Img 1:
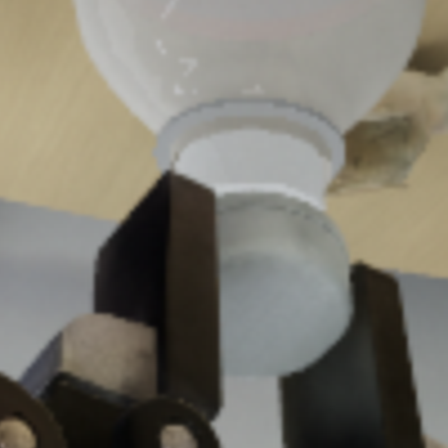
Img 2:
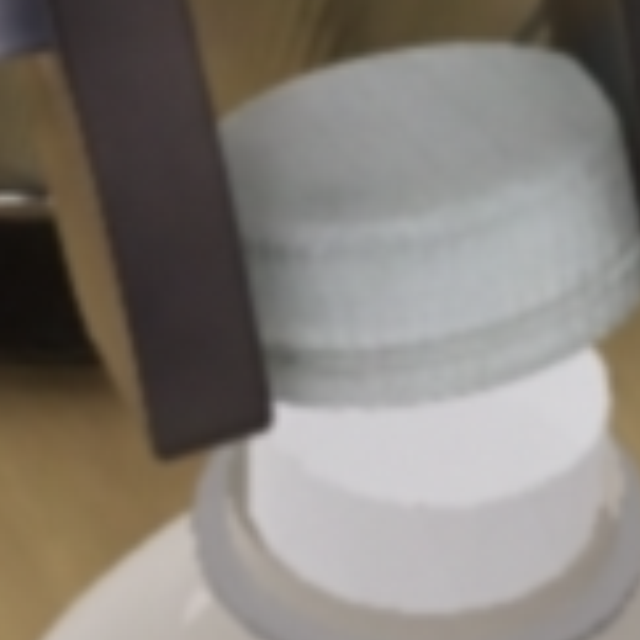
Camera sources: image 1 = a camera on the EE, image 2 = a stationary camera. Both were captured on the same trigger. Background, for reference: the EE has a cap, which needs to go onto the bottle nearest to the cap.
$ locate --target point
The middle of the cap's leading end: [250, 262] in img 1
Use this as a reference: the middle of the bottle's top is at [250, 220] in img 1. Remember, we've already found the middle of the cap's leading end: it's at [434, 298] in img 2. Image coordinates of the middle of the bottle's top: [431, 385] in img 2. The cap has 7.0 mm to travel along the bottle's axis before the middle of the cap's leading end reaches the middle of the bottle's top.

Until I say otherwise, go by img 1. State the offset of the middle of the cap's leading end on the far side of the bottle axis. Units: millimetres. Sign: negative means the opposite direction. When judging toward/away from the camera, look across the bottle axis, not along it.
-0.1
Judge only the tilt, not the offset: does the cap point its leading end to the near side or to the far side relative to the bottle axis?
Far side
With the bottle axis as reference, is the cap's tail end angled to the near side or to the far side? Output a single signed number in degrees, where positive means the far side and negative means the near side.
-18.8
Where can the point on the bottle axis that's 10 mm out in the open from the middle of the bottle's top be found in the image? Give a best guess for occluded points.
[251, 281]
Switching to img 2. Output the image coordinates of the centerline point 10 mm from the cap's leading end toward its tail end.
[401, 151]
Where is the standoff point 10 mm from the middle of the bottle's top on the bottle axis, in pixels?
[437, 260]
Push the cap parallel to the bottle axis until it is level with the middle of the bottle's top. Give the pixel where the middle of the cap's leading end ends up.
[429, 384]
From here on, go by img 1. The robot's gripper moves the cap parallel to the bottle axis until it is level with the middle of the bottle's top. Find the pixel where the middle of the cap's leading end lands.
[250, 219]
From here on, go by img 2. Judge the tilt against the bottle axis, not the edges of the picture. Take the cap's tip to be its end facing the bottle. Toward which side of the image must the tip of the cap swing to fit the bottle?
Left
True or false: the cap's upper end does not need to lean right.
false
